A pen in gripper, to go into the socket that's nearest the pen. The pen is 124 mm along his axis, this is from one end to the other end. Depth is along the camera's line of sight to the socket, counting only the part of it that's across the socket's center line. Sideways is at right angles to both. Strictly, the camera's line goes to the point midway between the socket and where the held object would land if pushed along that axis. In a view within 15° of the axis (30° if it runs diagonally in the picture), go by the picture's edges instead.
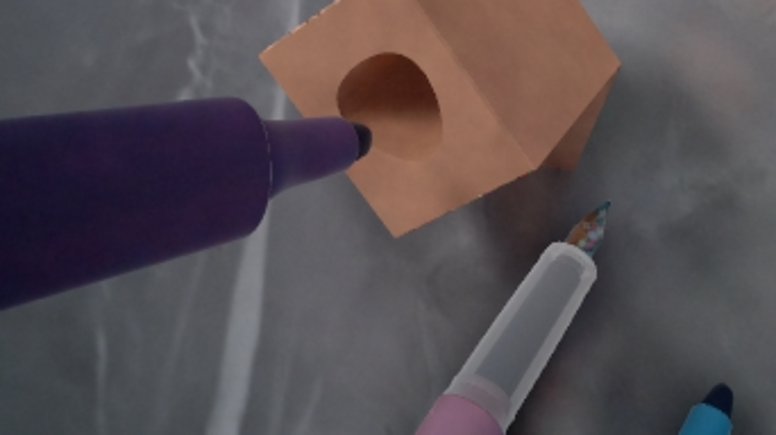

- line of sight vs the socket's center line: 42.7°
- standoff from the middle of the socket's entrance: 11.3 mm
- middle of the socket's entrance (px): [391, 108]
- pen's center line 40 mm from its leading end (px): [107, 192]

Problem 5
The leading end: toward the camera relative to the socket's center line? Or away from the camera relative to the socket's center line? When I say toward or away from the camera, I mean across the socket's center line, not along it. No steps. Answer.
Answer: toward

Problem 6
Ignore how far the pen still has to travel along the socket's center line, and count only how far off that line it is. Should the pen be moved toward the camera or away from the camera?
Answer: away from the camera

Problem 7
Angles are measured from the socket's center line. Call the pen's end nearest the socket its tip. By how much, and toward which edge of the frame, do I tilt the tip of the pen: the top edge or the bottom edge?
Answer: 17.8° toward the top edge

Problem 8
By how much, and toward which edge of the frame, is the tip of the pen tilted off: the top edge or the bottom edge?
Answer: 17.8° toward the bottom edge
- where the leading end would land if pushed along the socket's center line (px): [413, 103]
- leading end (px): [369, 140]
